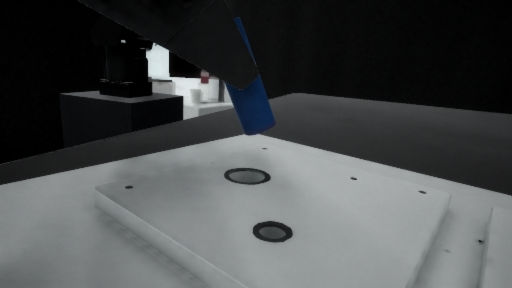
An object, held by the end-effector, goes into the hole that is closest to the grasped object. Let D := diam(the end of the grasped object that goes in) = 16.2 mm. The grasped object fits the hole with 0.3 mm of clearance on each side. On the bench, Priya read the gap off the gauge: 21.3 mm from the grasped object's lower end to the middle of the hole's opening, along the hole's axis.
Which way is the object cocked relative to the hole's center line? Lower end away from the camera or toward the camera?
away
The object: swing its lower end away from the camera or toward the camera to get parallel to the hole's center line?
toward
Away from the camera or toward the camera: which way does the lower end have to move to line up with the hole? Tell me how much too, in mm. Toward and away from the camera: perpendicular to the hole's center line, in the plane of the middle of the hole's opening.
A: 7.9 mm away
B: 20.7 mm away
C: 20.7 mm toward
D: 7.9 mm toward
D
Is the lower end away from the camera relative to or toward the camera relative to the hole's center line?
away
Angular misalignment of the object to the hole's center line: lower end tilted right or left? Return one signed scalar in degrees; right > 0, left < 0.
23
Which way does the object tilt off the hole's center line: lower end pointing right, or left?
right
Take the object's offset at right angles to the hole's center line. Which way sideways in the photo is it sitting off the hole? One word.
right
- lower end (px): (260, 128)
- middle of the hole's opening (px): (246, 175)
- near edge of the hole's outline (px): (246, 182)
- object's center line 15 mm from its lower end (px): (249, 99)
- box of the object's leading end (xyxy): [244, 121, 276, 136]
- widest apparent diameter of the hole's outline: 36 px
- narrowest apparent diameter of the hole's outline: 13 px
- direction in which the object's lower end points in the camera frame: [0.32, 0.89, 0.32]
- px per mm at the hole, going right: 2.1
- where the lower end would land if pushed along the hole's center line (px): (257, 170)
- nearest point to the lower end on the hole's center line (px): (249, 131)
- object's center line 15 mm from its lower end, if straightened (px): (262, 97)
